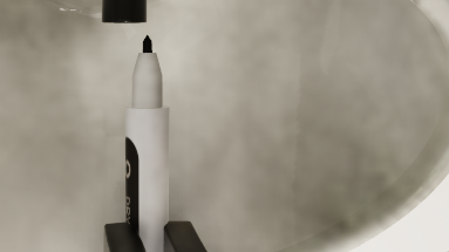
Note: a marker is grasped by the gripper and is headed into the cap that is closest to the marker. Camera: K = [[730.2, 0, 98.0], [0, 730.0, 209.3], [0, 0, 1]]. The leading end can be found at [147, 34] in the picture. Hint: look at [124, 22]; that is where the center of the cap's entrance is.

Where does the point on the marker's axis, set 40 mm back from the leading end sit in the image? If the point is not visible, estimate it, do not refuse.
[146, 210]
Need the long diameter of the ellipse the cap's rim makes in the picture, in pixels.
33 px
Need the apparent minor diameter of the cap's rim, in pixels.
1 px
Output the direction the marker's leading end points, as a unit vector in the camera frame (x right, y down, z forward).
[-0.01, -0.98, -0.22]
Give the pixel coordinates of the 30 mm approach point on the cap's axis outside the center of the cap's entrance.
[123, 154]
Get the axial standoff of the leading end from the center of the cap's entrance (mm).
2.5 mm
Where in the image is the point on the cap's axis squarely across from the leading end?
[124, 34]
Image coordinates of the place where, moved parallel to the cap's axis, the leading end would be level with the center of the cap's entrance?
[147, 22]
